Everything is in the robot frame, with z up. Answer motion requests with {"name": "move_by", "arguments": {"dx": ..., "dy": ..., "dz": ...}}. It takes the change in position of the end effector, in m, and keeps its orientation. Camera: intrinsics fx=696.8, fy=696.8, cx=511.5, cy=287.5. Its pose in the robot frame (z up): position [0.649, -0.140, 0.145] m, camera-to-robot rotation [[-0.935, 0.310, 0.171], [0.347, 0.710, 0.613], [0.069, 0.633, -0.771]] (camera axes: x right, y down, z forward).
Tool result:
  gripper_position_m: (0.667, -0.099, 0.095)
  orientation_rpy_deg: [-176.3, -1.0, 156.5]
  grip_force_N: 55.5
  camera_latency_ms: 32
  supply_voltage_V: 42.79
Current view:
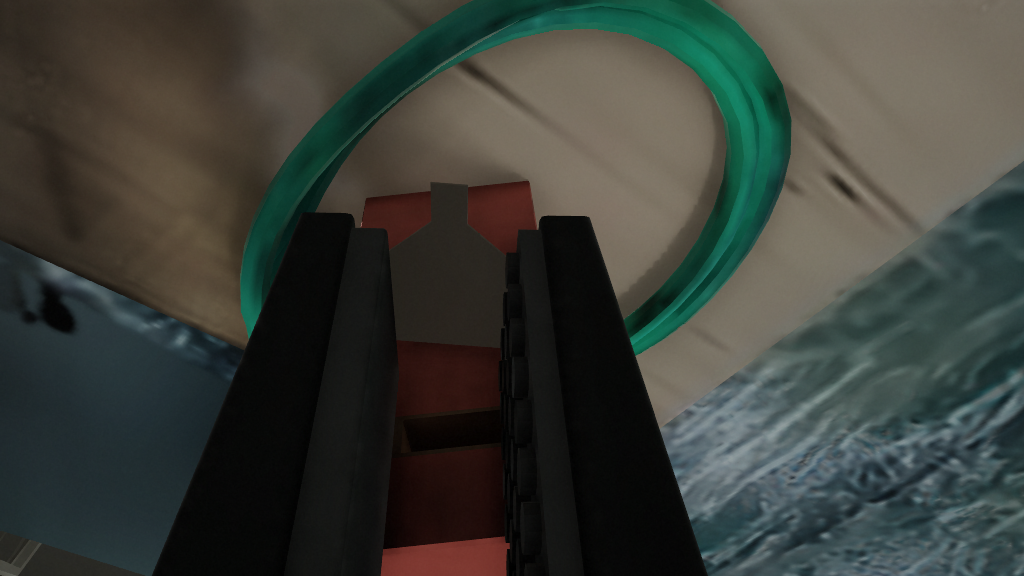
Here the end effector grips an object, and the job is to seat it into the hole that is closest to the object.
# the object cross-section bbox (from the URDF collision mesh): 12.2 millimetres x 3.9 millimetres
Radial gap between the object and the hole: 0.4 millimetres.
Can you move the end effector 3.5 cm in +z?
{"name": "move_by", "arguments": {"dx": 0.000, "dy": 0.000, "dz": 0.035}}
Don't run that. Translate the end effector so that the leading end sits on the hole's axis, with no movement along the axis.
{"name": "move_by", "arguments": {"dx": 0.000, "dy": 0.000, "dz": 0.000}}
